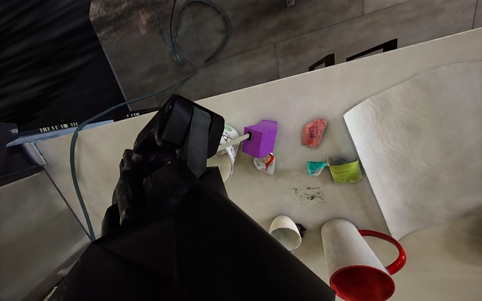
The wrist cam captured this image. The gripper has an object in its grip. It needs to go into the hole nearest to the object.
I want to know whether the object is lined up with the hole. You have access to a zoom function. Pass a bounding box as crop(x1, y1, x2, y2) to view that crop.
crop(190, 100, 290, 200)
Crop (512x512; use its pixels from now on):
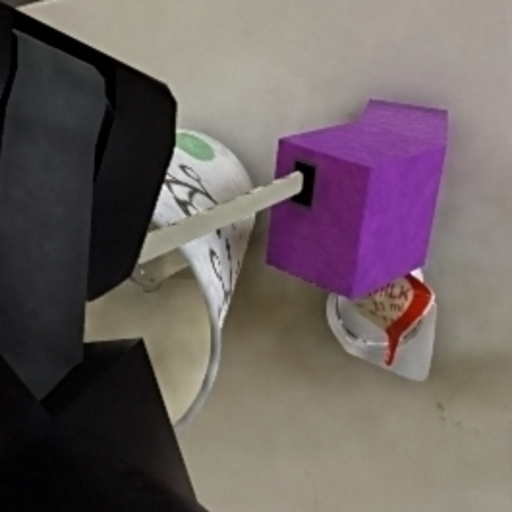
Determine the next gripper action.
Swing the object's back end 5° toward the top of the picture and 2° to the far side, pivoting on its leading end. Shift the object 4 mm to the far side. Then slide it straight in.
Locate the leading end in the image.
(300, 180)
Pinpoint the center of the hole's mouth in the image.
(303, 184)
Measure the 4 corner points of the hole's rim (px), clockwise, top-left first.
(295, 160), (315, 167), (310, 207), (291, 200)
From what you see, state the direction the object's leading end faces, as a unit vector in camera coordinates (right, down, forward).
[0.60, -0.31, 0.73]
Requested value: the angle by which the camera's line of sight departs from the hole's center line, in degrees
40
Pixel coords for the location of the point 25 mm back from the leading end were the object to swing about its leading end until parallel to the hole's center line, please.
(239, 198)
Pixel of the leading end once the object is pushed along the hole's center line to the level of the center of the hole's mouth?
(314, 177)
